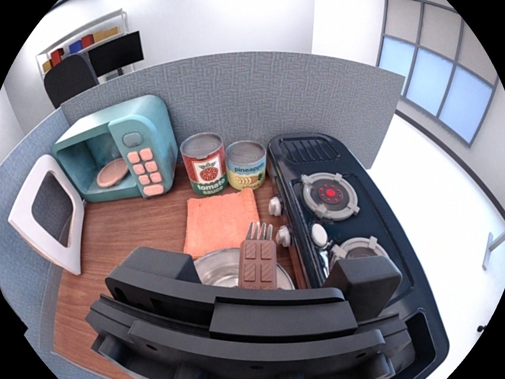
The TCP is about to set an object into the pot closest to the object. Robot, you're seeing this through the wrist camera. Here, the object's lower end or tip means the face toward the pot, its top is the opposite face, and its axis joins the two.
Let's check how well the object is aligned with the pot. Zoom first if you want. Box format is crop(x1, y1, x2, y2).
crop(150, 139, 390, 379)
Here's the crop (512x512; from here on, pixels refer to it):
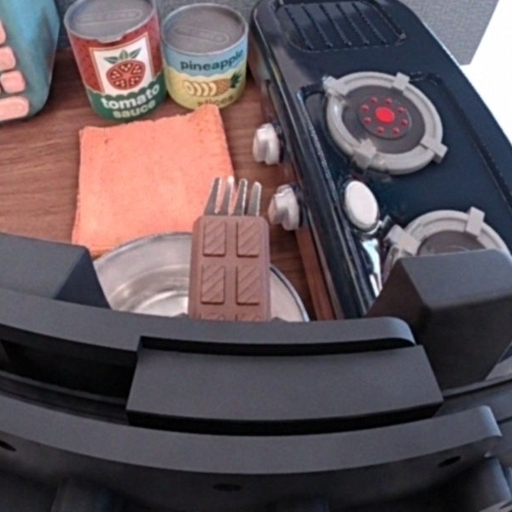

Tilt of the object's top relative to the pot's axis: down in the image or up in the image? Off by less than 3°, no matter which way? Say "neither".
neither

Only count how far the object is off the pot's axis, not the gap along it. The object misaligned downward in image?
No

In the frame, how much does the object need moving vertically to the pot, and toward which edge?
23.4 mm, toward the bottom edge
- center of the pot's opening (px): (177, 349)
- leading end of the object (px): (229, 292)
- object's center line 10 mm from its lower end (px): (230, 285)
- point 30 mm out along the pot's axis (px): (168, 337)
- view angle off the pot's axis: 10°
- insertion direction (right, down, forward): [0.01, 0.68, 0.73]
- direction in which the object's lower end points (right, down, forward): [-0.01, 0.67, 0.74]

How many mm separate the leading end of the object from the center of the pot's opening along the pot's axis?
Hard to tell when looking along the axis: about 0 to 18 mm. A side view would help.
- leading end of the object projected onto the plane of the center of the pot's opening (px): (229, 300)
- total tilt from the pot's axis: 1°
